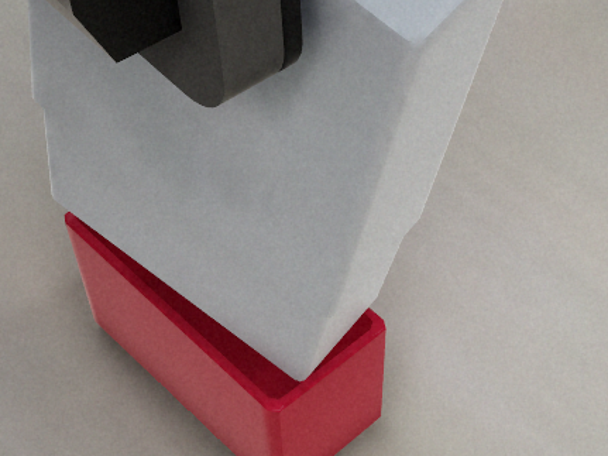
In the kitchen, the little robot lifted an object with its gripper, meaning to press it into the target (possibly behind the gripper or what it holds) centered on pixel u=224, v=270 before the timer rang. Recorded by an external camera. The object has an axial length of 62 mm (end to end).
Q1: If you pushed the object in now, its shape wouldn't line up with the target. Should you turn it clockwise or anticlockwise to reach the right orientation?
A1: Turn it clockwise.
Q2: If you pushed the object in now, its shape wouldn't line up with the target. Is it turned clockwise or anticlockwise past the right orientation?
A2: It's turned anticlockwise past it.
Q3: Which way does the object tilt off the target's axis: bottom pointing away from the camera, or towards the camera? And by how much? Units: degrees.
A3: 11° away
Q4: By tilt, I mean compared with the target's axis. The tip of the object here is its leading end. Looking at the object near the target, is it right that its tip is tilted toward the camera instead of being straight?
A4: No
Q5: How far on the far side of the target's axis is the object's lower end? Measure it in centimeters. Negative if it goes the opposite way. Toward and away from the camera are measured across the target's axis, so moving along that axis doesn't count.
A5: -0.03
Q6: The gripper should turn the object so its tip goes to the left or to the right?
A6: So the tip goes to the right.
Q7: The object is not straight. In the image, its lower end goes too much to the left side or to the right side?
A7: left
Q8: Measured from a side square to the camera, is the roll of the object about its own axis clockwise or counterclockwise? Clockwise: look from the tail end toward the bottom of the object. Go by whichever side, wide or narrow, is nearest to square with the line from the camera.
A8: clockwise
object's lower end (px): [219, 245]
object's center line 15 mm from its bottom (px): [230, 179]
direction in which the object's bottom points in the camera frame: [-0.33, 0.39, 0.86]
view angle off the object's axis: 27°
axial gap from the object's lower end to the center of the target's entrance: 0.52 cm
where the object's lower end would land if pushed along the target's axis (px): [223, 272]
